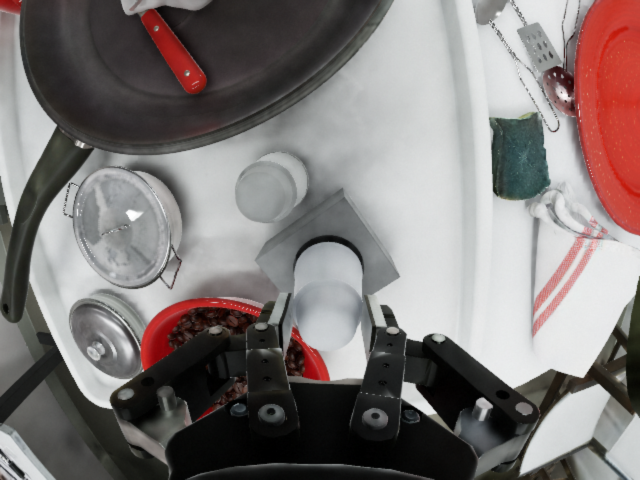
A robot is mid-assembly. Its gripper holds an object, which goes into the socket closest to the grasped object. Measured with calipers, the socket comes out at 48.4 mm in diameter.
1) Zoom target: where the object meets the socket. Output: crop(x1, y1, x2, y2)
crop(240, 170, 420, 350)
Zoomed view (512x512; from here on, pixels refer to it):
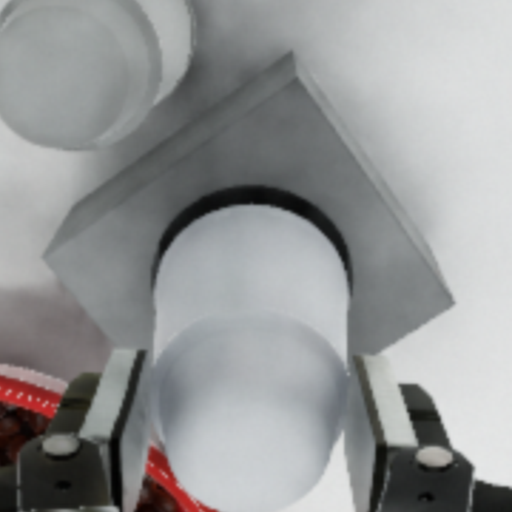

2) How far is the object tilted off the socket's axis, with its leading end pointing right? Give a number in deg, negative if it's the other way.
0

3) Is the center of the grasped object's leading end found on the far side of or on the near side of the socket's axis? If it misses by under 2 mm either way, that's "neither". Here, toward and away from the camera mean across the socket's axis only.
far side

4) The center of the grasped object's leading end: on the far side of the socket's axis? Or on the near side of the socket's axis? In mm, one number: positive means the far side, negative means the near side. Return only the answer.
3
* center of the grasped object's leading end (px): (251, 295)
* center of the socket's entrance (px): (252, 282)
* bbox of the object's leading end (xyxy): [155, 203, 347, 379]
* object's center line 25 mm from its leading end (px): (250, 342)
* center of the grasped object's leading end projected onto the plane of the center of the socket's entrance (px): (251, 293)
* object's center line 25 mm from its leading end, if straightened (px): (249, 341)
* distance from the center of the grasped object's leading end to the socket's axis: 3 mm
